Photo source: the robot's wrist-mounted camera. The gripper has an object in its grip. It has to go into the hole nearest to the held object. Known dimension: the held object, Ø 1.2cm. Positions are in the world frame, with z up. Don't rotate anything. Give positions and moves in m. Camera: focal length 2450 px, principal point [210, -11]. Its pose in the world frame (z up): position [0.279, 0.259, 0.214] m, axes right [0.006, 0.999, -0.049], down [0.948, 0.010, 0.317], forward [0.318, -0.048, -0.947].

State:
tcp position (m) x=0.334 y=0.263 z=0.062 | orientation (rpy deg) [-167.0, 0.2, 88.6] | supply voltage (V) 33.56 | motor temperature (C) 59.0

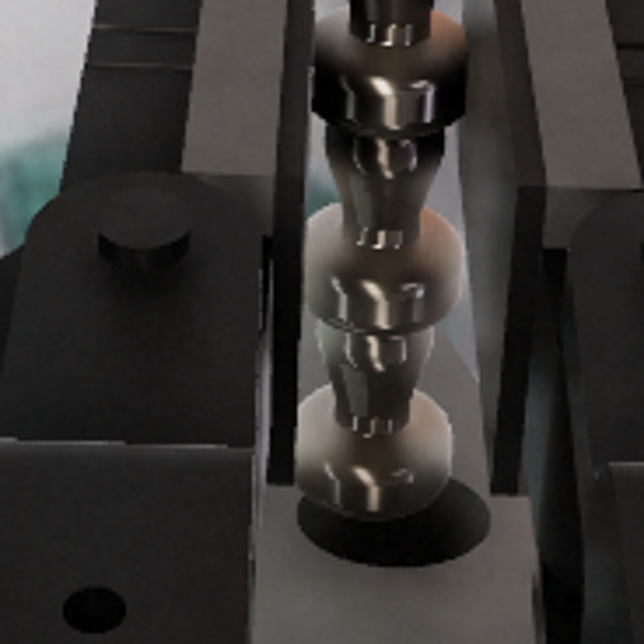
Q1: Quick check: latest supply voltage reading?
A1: 33.56 V
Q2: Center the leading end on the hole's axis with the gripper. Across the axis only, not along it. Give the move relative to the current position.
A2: x=0.000 y=0.002 z=-0.002
